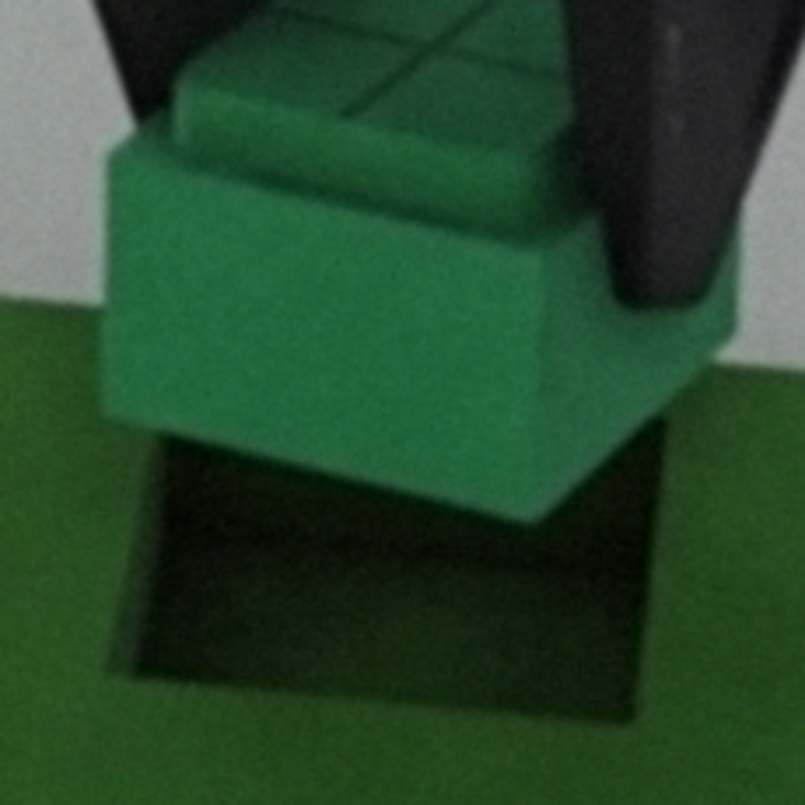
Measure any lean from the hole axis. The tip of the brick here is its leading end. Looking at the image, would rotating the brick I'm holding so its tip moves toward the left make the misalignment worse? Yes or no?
No
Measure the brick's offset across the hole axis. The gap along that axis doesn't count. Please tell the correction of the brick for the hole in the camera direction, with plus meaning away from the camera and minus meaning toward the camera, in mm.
-3 mm
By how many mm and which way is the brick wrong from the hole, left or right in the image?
1 mm right
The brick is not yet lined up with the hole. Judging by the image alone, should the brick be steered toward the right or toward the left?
Toward the left
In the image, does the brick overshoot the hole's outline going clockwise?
Yes.
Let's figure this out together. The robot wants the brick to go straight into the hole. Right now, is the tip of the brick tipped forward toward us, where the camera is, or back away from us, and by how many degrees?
Forward toward us, 9 degrees.
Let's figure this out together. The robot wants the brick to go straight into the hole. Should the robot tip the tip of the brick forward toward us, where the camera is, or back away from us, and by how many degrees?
Back away from us, 9 degrees.
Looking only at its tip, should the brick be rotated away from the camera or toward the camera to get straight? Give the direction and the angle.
Away from the camera, 9°
